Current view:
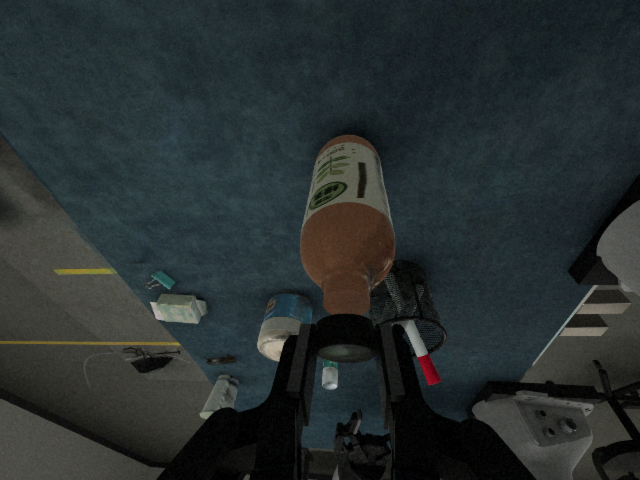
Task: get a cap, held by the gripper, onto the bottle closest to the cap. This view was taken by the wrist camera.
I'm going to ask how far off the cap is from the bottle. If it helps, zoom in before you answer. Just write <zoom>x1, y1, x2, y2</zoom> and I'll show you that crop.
<zoom>290, 270, 410, 390</zoom>
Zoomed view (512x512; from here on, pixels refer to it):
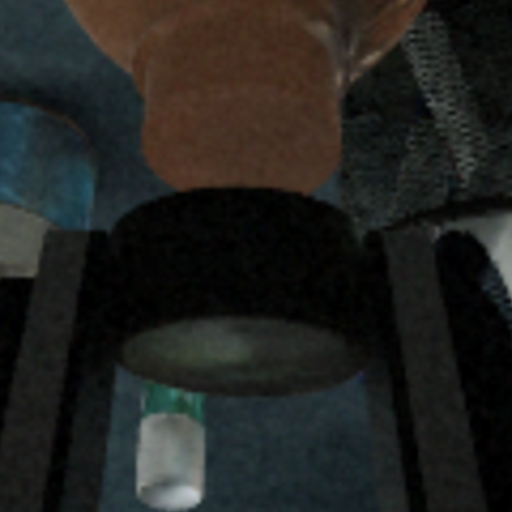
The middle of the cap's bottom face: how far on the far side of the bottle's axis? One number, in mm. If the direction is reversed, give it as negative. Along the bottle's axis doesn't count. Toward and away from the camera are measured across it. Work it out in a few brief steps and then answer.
Leading end at (236, 236), bottle at (241, 149)
Gap along the axis ≈ 14.6 mm
Pushed straight on, it lands at (237, 135)
Its miss has a component of 13.8 px towards the camera
Scale that way ≈ 4.78 px/mm
Offset = 13.8 / 4.78 = 2.9 mm
=> -2.9
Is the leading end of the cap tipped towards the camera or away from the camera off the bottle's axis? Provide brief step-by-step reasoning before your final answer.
Leading end at (236, 236)
10 mm back along its center line: (235, 320)
If it were straight, that would be at (235, 314)
The difference has a component of 7.0 px away from the camera
At about 4.63 px/mm, that's 7.0 / 4.63 = 1.5 mm
Its rear end leans asin(1.5 / 10) = 9° that way, so its leading end points towards the camera
=> towards
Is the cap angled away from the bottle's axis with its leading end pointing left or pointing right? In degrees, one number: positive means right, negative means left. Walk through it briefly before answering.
Leading end at (236, 236)
10 mm back along its center line: (235, 320)
If it were straight, that would be at (235, 314)
The difference has a component of 0.5 px left
At about 8.92 px/mm, that's 0.5 / 8.92 = 0.1 mm
Its rear end leans asin(0.1 / 10) = 1° that way, so its leading end points right
=> 1
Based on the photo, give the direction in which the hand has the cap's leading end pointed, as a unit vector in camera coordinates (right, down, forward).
[0.08, -0.75, 0.66]
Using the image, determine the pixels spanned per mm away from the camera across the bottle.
4.7
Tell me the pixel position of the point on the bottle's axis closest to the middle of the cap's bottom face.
(241, 249)
